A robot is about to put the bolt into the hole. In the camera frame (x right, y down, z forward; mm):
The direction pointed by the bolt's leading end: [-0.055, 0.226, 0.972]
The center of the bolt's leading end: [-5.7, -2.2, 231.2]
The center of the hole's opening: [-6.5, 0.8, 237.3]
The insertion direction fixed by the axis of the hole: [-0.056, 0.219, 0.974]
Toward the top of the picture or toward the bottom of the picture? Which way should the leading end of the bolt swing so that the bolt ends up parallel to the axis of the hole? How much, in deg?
0°

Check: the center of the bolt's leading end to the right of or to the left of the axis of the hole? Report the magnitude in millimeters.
0 mm

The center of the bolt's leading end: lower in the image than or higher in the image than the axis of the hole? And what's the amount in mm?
Higher, 2 mm
